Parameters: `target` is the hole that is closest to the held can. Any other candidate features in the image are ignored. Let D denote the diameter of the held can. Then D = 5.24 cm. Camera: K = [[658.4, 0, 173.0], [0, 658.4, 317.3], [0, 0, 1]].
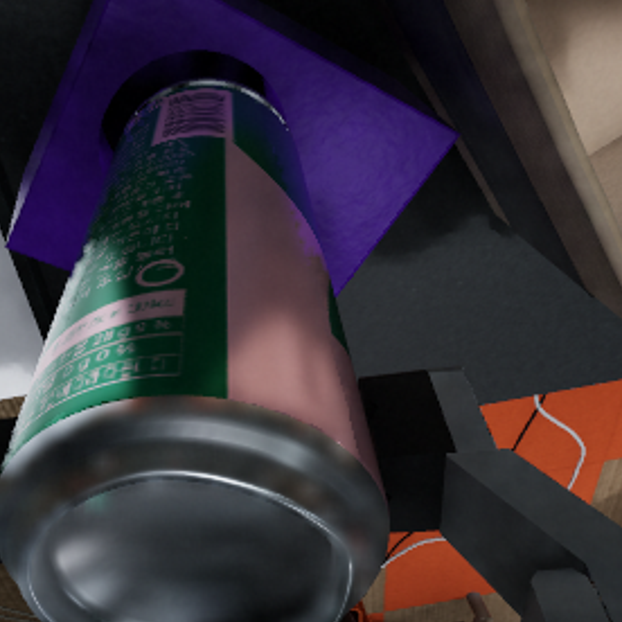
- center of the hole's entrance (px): (193, 149)
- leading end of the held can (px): (206, 168)
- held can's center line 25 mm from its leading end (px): (204, 206)
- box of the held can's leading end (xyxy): [117, 76, 296, 247]
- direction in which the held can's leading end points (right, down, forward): [0.06, -0.57, 0.82]
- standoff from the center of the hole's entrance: 0.55 cm
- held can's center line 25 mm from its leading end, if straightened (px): (217, 208)
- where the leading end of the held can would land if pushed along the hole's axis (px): (203, 161)
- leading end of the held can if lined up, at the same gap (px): (195, 156)
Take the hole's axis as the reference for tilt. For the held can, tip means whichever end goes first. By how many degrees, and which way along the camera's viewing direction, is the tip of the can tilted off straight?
3° away from the camera
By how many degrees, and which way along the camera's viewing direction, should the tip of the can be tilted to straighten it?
3° toward the camera
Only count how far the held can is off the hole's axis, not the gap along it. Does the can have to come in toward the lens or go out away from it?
in
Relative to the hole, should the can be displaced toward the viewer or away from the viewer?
Toward the viewer
